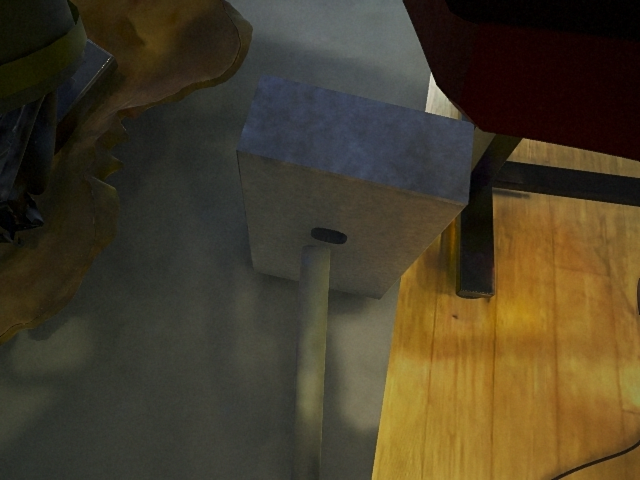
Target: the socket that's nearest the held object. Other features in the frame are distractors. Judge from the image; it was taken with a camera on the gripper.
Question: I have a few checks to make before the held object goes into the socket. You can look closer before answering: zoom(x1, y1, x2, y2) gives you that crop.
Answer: zoom(230, 190, 400, 360)
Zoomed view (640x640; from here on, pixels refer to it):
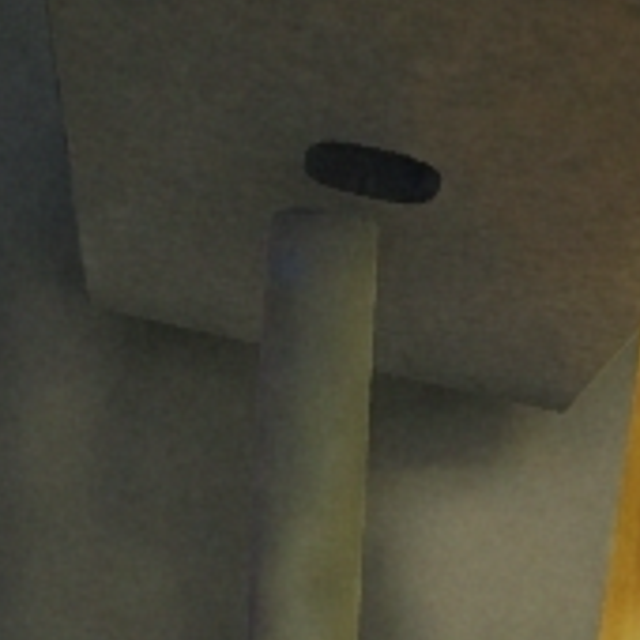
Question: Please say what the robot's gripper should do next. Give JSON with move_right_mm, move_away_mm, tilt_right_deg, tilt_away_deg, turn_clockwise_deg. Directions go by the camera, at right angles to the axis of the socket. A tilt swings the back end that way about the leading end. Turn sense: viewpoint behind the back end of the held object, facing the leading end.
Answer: {"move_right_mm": 3.8, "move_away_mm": -0.1, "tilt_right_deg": -10, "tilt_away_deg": -11, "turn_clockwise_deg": 0}
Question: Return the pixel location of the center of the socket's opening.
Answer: (371, 173)
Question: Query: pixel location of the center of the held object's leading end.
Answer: (322, 215)
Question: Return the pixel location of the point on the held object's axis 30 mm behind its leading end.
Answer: (307, 531)
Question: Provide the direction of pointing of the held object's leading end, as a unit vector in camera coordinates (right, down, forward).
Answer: [0.05, -0.98, 0.20]
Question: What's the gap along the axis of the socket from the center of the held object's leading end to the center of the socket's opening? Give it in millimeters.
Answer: 5.3 mm
